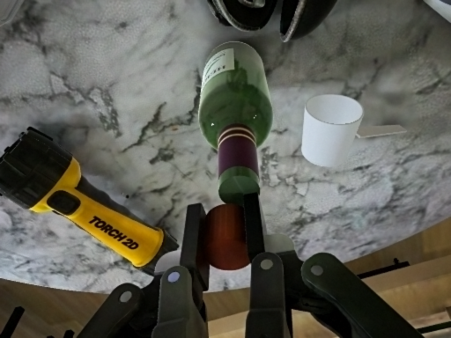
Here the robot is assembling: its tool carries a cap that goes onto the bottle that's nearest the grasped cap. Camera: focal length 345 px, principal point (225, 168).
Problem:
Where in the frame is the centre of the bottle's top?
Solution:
(239, 192)
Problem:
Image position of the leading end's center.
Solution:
(228, 220)
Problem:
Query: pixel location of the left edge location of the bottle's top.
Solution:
(218, 192)
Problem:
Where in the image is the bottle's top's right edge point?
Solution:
(260, 191)
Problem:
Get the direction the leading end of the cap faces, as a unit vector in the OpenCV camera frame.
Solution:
[0.00, -0.61, 0.80]
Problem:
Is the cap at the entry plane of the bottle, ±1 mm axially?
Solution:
no
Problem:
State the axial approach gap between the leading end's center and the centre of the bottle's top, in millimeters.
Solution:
6 mm
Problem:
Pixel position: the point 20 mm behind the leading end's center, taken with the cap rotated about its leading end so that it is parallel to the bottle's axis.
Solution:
(229, 252)
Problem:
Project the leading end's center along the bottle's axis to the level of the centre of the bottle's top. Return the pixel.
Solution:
(228, 212)
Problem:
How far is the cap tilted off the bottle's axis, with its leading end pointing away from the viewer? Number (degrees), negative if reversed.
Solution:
-1
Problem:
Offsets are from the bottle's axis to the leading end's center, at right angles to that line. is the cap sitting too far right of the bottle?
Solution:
no
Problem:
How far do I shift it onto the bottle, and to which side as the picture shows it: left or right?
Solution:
6 mm to the right
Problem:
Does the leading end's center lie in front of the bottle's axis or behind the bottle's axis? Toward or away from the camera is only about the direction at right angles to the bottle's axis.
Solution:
behind
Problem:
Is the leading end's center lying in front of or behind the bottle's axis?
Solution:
behind
